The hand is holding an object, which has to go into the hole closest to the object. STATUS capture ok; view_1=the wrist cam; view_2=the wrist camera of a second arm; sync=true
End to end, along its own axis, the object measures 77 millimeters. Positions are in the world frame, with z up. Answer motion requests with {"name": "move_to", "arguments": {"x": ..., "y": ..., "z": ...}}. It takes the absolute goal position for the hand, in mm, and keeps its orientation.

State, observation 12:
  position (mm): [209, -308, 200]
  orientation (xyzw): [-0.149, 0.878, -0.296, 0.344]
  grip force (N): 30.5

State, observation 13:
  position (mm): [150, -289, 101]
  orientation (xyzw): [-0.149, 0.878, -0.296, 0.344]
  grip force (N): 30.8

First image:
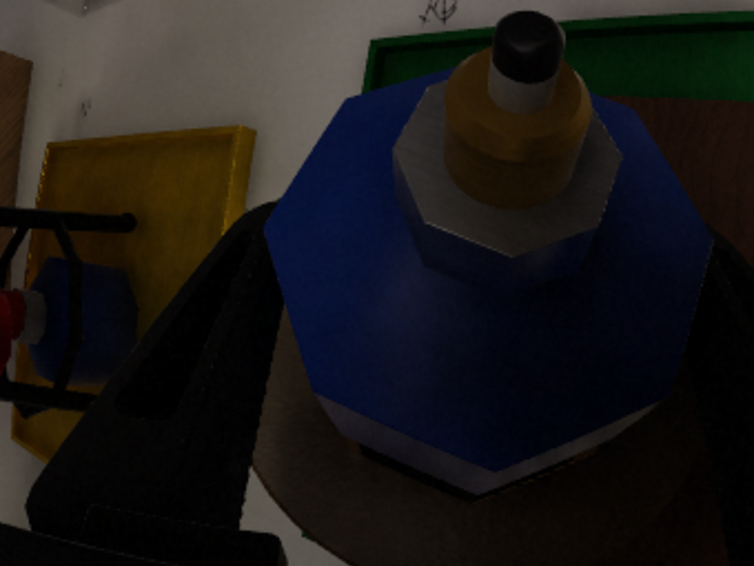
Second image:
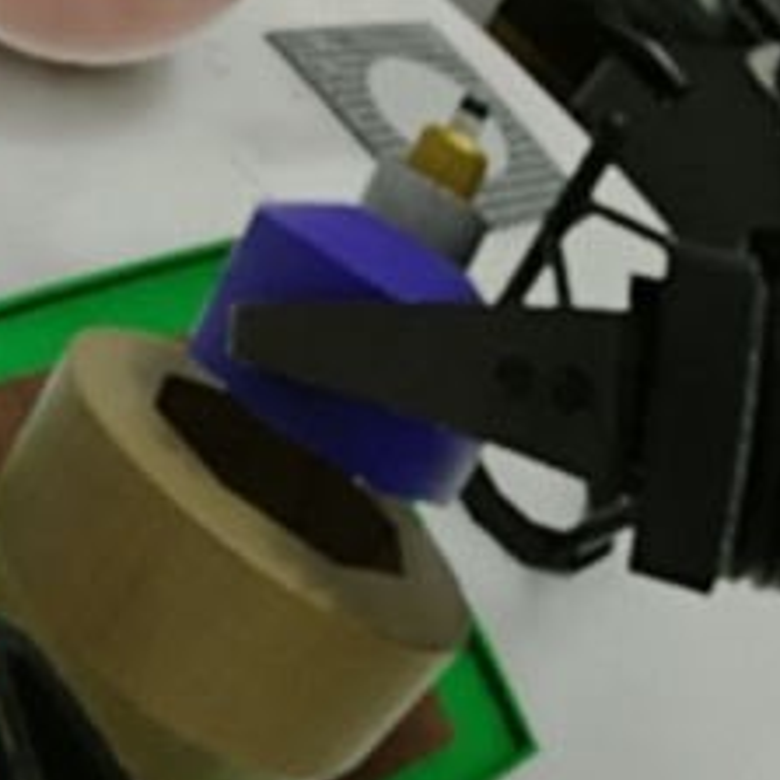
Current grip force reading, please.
30.8 N
